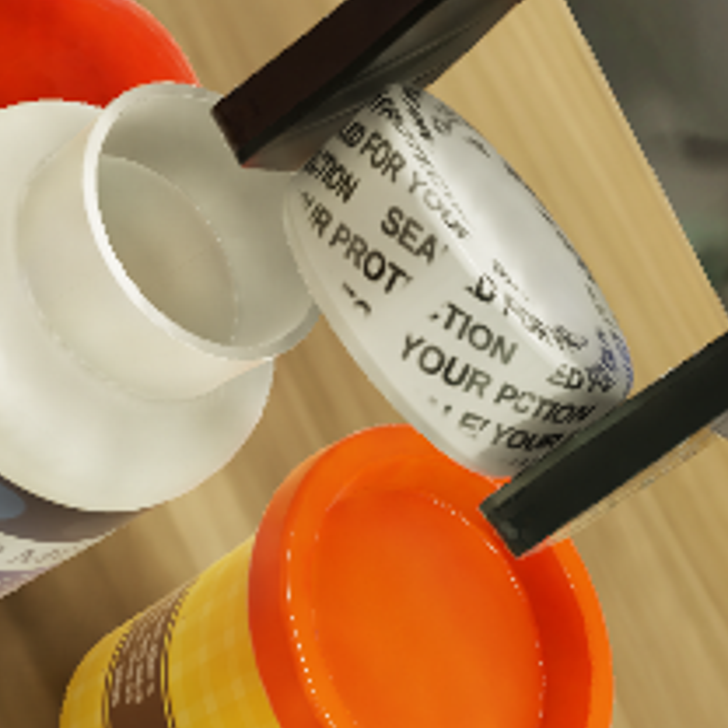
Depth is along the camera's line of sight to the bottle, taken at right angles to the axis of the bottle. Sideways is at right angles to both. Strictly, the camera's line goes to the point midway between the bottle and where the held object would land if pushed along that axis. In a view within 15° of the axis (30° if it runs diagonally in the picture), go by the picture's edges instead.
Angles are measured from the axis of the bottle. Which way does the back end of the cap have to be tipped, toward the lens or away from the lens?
Toward the lens
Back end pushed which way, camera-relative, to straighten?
Toward the camera.
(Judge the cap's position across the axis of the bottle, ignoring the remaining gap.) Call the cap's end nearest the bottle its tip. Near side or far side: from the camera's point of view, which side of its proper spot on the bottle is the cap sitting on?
Far side
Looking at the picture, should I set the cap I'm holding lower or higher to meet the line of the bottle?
higher
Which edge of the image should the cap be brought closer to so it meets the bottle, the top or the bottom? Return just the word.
top
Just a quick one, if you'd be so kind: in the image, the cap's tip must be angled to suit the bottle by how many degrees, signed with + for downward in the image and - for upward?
-6°
